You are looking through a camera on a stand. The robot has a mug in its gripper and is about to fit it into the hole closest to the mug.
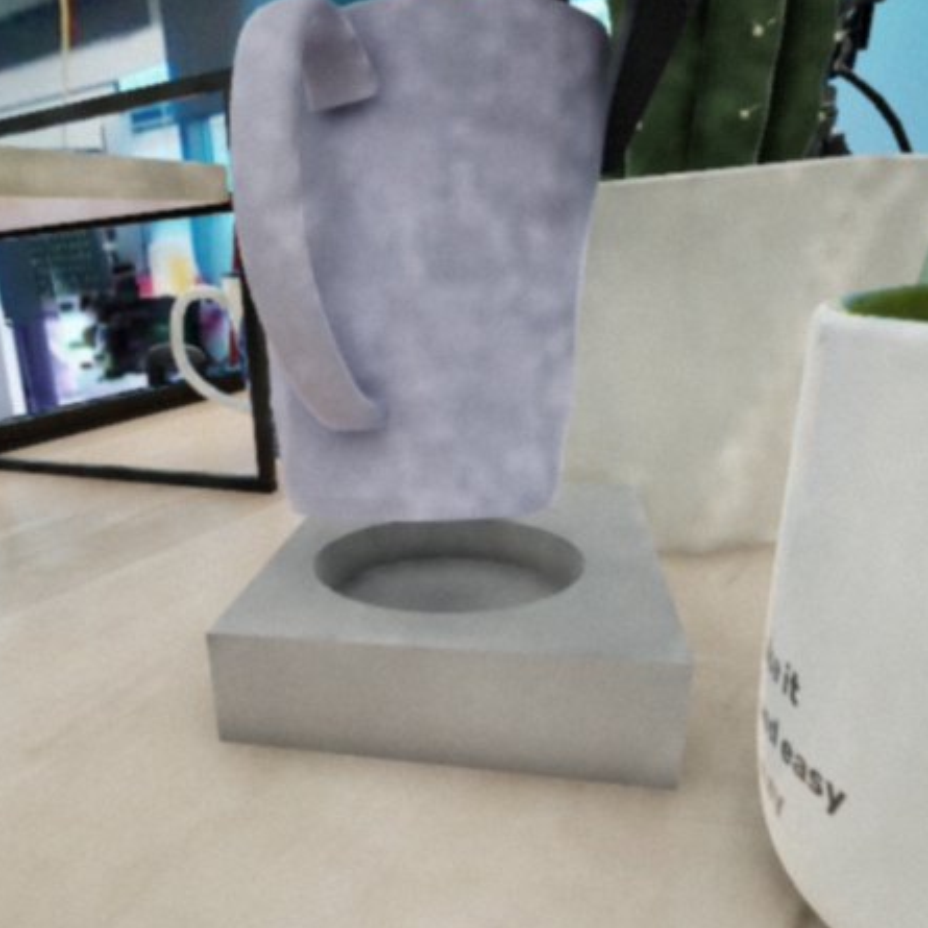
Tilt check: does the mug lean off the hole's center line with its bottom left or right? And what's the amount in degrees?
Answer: 1° left
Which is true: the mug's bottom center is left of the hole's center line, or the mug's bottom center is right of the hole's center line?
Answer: Left
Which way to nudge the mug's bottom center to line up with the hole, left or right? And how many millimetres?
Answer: 6.9 mm right
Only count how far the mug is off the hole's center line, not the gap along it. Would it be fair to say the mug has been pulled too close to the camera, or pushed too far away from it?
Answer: pulled
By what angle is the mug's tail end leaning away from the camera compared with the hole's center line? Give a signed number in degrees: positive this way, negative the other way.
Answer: 11
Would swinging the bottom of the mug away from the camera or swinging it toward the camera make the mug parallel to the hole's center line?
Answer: Away
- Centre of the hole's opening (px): (444, 558)
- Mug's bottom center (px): (418, 504)
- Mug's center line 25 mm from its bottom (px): (418, 406)
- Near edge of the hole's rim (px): (447, 613)
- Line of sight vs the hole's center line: 69°
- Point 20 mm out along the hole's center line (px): (444, 487)
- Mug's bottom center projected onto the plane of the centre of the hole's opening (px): (419, 564)
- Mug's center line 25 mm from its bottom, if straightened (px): (416, 408)
